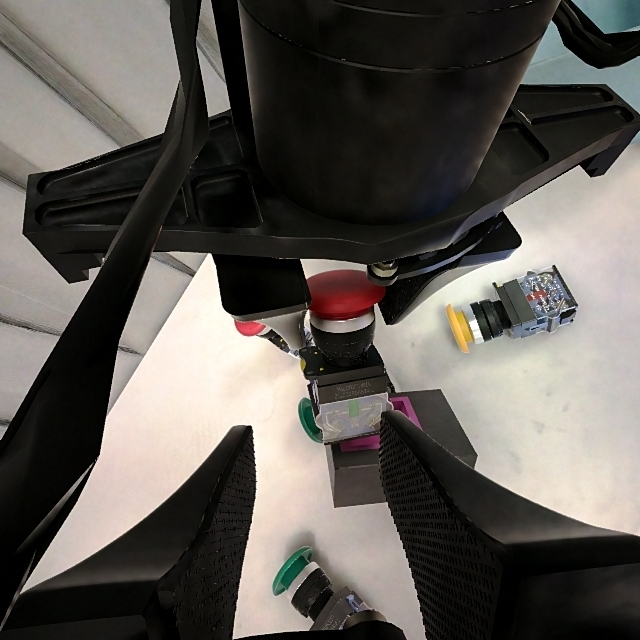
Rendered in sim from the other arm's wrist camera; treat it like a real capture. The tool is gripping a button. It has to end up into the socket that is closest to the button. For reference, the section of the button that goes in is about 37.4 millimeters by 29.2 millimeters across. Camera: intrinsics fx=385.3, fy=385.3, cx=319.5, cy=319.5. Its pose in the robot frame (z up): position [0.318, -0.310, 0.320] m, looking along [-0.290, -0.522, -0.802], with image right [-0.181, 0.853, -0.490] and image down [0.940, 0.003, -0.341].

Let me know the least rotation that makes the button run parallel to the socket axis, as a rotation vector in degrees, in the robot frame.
[-4, 2, -4]
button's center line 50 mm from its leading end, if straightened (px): [352, 339]
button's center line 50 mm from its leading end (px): [343, 335]
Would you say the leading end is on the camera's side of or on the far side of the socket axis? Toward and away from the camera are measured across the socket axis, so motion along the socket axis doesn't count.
camera's side
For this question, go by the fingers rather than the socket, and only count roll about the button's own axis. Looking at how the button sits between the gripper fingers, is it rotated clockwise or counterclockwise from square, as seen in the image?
Clockwise
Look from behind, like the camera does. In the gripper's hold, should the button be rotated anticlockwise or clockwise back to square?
It should be rotated anticlockwise by 5 degrees.
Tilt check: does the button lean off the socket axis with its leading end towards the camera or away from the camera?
towards
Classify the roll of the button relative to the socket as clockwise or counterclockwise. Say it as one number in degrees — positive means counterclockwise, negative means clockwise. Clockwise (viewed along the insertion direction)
4
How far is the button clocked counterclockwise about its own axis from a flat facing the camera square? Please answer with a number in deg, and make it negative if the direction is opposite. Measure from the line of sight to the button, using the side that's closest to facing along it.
12
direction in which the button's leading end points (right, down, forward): [0.08, 0.89, 0.45]
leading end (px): [349, 419]
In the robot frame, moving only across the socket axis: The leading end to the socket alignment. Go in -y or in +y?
+y
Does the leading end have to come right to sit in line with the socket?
yes
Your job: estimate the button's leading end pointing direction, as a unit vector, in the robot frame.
[0.69, -0.16, -0.71]
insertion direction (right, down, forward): [0.01, 0.86, 0.52]
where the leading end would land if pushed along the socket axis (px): [348, 439]
